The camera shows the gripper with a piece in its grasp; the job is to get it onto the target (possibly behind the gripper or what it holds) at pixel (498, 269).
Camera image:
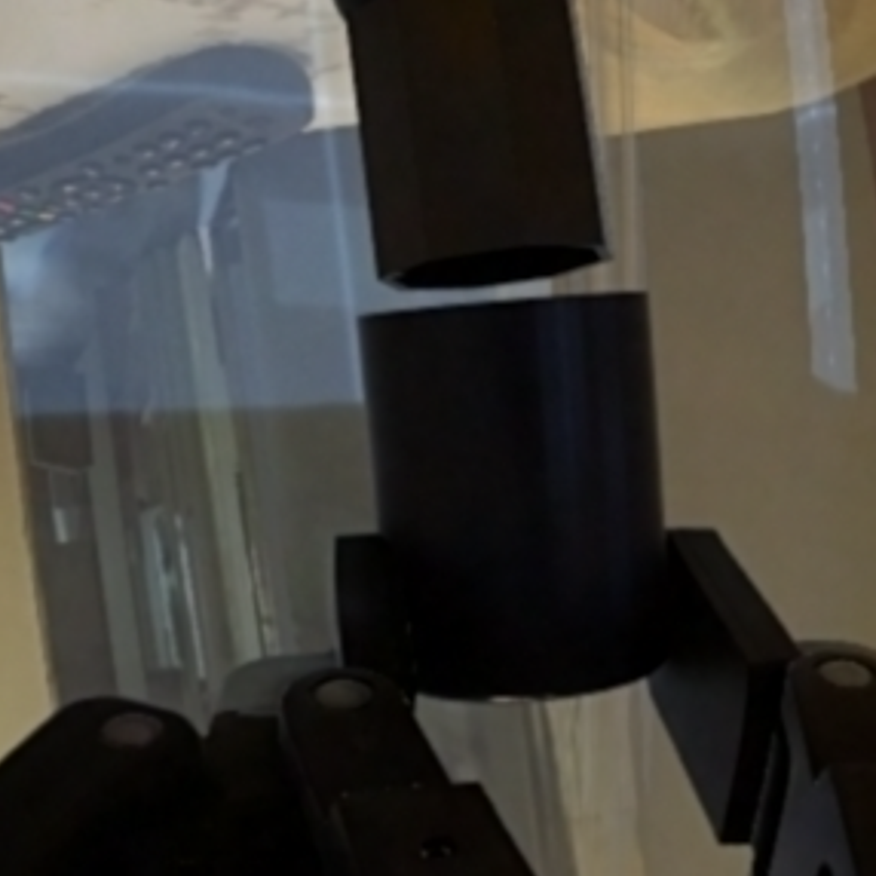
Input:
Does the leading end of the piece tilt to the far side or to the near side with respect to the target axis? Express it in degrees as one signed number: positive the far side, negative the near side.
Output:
-6
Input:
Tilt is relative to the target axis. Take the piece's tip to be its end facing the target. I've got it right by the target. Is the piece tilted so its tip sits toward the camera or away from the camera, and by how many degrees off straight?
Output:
Tip toward the camera, 6°
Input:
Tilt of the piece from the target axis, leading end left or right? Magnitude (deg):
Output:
Right, 2°
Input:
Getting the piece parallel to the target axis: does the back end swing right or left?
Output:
Right
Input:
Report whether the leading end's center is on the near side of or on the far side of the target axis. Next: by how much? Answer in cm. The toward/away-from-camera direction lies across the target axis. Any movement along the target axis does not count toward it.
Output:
Hard to tell from this view: probably between 0.7 cm to the near side and 0.3 cm to the far side. I'd look again from closer, or from another side.
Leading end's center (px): (502,303)
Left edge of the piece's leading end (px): (356,316)
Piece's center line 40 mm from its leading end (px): (528,639)
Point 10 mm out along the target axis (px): (508,353)
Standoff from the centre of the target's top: 0.4 cm
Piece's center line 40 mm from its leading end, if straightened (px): (542,644)
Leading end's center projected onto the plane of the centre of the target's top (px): (497,268)
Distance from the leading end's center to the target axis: 0.1 cm
